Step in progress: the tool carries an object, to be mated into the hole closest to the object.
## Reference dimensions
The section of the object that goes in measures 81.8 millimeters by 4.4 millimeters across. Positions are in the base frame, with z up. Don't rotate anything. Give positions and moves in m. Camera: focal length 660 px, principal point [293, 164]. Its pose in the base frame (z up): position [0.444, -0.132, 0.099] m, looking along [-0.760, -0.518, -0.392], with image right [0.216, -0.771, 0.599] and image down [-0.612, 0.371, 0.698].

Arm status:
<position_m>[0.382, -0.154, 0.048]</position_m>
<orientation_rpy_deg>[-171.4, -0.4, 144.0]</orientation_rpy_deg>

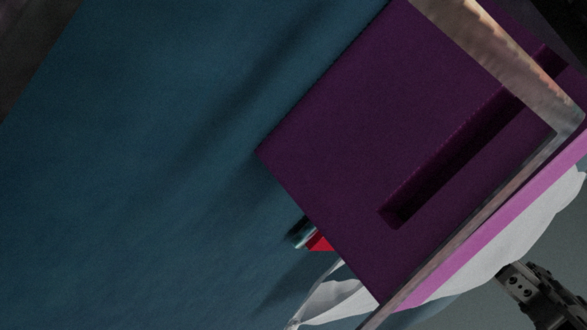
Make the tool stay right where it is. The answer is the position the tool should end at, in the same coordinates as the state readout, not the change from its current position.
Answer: [0.382, -0.154, 0.048]
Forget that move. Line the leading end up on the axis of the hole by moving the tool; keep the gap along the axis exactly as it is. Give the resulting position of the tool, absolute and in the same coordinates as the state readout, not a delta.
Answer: [0.402, -0.171, 0.025]
